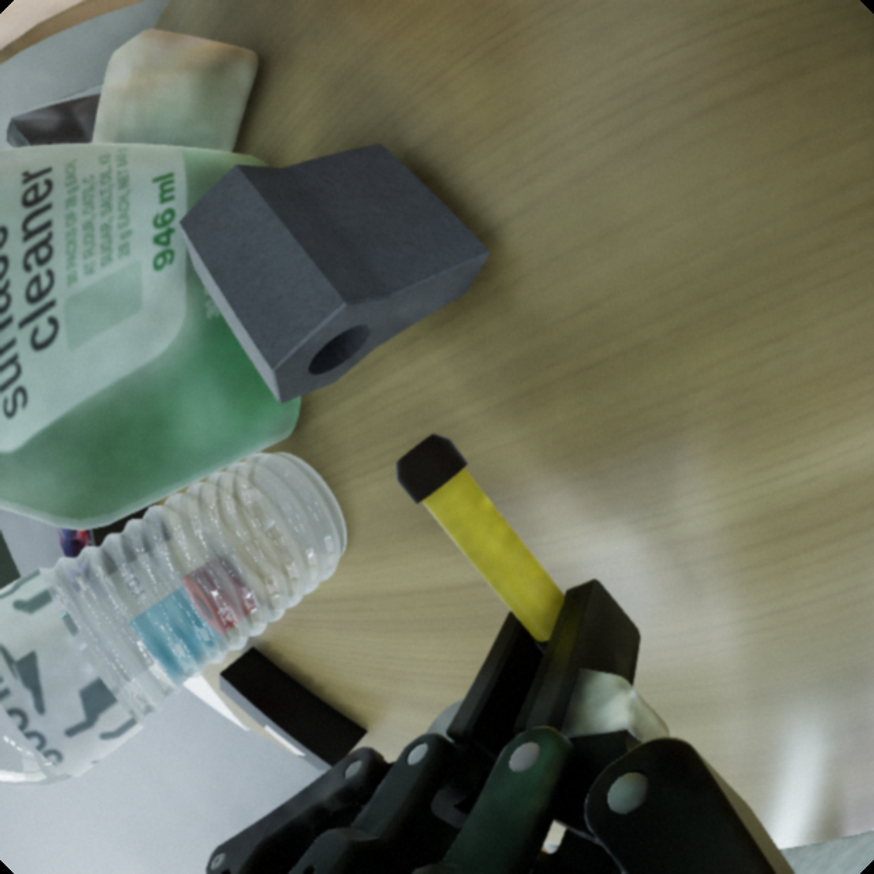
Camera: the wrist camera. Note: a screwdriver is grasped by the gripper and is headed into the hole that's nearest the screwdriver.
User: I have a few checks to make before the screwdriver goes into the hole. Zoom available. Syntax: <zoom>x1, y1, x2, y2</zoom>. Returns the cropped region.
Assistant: <zoom>210, 230, 660, 680</zoom>
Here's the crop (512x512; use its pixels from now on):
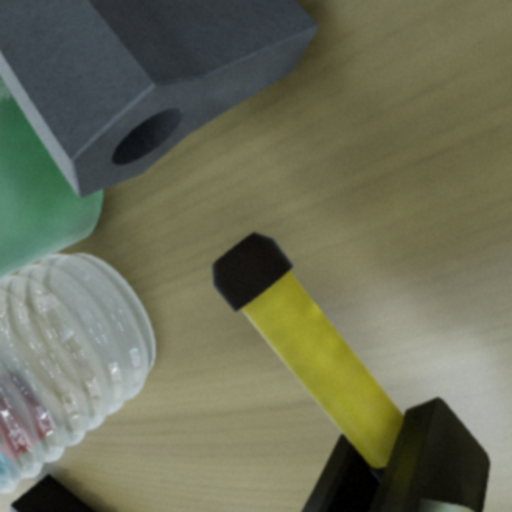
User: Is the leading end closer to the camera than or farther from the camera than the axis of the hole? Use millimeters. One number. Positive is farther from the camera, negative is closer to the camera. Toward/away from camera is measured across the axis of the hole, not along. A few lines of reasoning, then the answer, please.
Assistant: Leading end at (232,248), hole at (147,137)
Gap along the axis ≈ 25.0 mm
Pushed straight in, it lands at (152,143)
Its miss has a component of 7.0 px farther from the camera
Scale that way ≈ 1.77 px/mm
Offset = 7.0 / 1.77 = 4.0 mm
Final answer: 4.0
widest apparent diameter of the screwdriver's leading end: 65 px
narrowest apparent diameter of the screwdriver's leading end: 3 px
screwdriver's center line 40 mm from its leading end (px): (364,413)
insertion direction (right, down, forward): [-0.61, -0.79, 0.04]
